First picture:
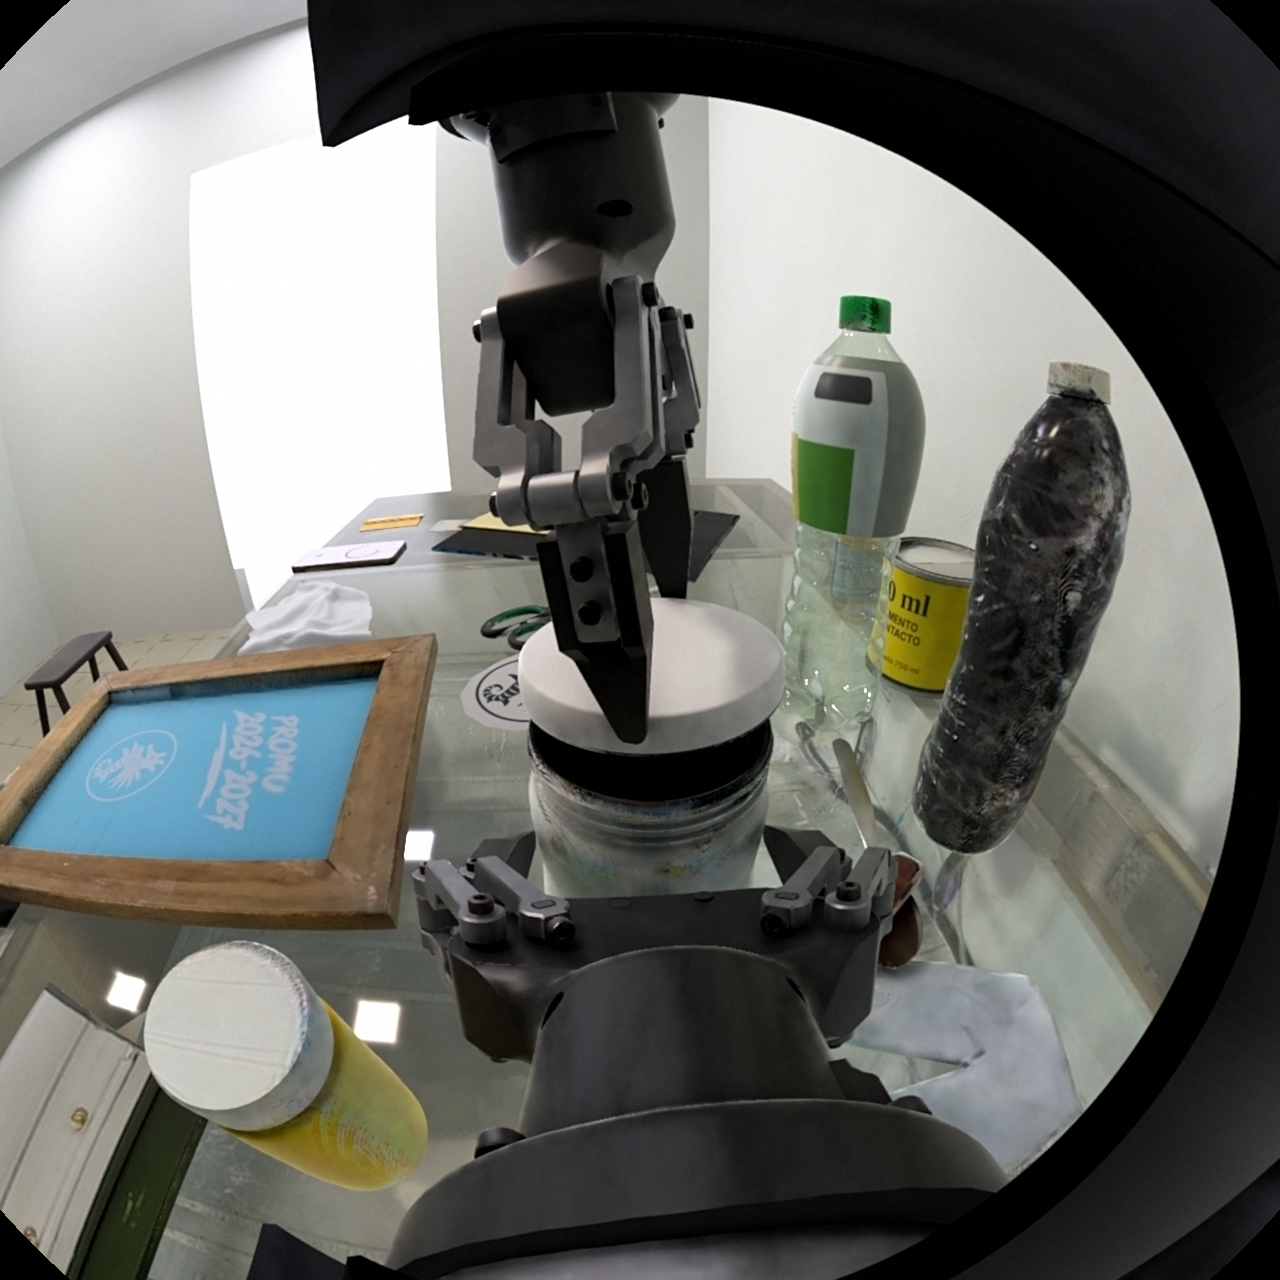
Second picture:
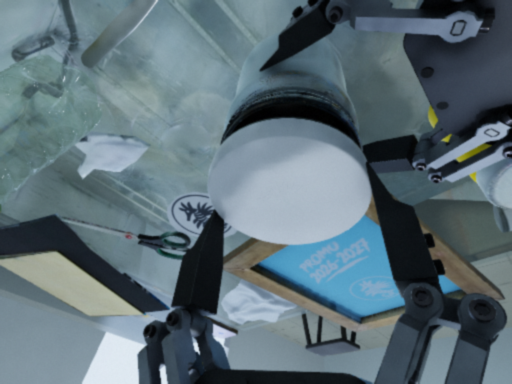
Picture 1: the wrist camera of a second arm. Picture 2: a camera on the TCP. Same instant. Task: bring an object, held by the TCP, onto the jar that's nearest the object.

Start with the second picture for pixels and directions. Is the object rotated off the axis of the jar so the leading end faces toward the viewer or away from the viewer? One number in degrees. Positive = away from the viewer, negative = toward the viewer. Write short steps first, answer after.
Leading end at [287, 185]
10 mm back along its center line: [286, 198]
If it were straight, that would be at [286, 197]
The difference has a component of 0.7 px away from the viewer
At about 1.31 px/mm, that's 0.7 / 1.31 = 0.5 mm
Its rear end leans asin(0.5 / 10) = 3° that way, so its leading end points toward the viewer
So: -3
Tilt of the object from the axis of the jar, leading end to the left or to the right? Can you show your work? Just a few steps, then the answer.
Leading end at [287, 185]
10 mm back along its center line: [286, 198]
If it were straight, that would be at [286, 197]
The difference has a component of 0.5 px to the left
At about 1.86 px/mm, that's 0.5 / 1.86 = 0.3 mm
Its rear end leans asin(0.3 / 10) = 2° that way, so its leading end points to the right
So: Right
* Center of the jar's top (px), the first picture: [650, 718]
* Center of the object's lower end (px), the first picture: [651, 678]
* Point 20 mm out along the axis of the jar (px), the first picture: [650, 669]
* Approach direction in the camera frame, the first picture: [0.00, 0.88, 0.47]
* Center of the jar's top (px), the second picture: [288, 167]
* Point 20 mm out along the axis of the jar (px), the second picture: [288, 190]
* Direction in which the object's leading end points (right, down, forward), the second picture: [0.12, -0.73, 0.68]
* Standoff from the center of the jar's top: 16.1 mm
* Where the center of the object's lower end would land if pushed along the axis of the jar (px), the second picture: [287, 167]
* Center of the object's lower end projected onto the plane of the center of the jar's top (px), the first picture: [651, 718]
